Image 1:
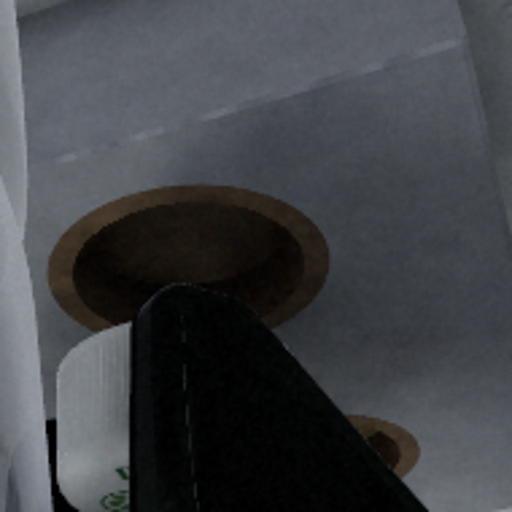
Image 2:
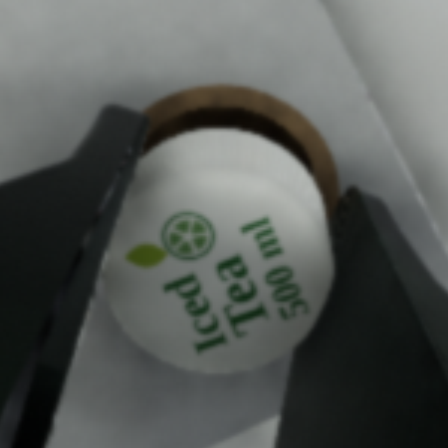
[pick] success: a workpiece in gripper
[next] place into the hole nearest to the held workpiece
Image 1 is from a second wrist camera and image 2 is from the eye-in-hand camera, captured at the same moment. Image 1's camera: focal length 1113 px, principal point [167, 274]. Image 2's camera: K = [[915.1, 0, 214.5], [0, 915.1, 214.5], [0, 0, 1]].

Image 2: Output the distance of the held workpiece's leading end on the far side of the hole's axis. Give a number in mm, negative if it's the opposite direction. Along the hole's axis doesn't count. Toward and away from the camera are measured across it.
-2.3
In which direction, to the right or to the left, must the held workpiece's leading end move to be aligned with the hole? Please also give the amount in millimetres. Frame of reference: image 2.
0.4 mm right
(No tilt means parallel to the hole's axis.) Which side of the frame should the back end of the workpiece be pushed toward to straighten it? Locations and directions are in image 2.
Right
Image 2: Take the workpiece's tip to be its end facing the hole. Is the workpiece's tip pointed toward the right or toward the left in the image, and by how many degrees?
Toward the right, 2°
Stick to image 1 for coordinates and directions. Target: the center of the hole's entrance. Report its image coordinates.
[188, 275]
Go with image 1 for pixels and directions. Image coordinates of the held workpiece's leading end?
[177, 377]
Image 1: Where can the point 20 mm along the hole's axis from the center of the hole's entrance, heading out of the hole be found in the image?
[197, 405]
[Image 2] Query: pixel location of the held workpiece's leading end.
[218, 229]
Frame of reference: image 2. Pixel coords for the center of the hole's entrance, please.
[219, 200]
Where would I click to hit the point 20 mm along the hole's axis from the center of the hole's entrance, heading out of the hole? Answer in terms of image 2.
[223, 257]
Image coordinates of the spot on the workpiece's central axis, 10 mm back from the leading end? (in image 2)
[218, 261]
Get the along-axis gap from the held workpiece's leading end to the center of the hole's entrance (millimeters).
15.8
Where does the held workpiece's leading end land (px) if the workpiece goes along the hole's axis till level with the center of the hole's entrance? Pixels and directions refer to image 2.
[216, 187]
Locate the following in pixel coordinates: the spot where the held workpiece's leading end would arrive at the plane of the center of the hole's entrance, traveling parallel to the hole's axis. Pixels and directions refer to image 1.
[171, 276]
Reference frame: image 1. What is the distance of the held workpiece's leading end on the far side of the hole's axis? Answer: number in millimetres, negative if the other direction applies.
+0.1
